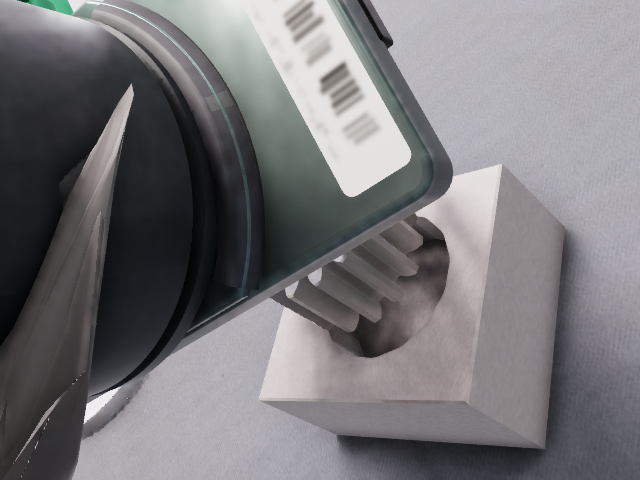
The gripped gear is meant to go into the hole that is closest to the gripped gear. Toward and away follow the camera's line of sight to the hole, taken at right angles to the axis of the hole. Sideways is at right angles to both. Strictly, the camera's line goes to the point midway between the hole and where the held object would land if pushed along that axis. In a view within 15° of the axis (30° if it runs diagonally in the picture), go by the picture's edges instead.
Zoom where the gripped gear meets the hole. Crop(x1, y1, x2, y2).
crop(190, 180, 490, 480)
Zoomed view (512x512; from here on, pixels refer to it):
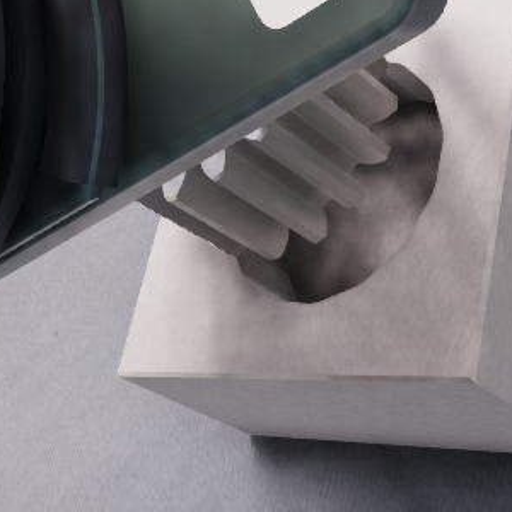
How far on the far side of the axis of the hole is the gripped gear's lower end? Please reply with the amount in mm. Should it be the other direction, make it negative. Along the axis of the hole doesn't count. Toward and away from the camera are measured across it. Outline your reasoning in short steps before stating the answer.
Leading end at (288, 140), hole at (329, 176)
Gap along the axis ≈ 5.4 mm
Pushed straight in, it lands at (309, 154)
Its miss has a component of 29.2 px farther from the camera
Scale that way ≈ 3.96 px/mm
Offset = 29.2 / 3.96 = 7.4 mm
So: 7.4
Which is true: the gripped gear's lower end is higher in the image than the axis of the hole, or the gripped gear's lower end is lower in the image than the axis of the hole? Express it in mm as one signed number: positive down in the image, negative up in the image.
-1.1
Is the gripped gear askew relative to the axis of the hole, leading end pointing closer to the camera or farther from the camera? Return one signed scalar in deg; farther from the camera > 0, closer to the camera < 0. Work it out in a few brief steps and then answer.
If it were straight, the gripped gear would be seen about 51° from end-on
It's seen about 46° from end-on
Its back end leans 51 - 46 = 5° closer to the camera, so its leading end points farther from the camera
So: 5
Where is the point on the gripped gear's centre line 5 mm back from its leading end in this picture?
(270, 128)
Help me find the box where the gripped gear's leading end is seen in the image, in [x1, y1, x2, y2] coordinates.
[191, 29, 397, 261]
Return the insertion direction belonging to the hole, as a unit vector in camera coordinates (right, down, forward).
[0.68, 0.46, 0.58]
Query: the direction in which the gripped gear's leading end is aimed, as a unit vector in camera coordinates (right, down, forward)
[0.63, 0.44, 0.65]
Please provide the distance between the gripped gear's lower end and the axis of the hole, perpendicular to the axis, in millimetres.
7.5
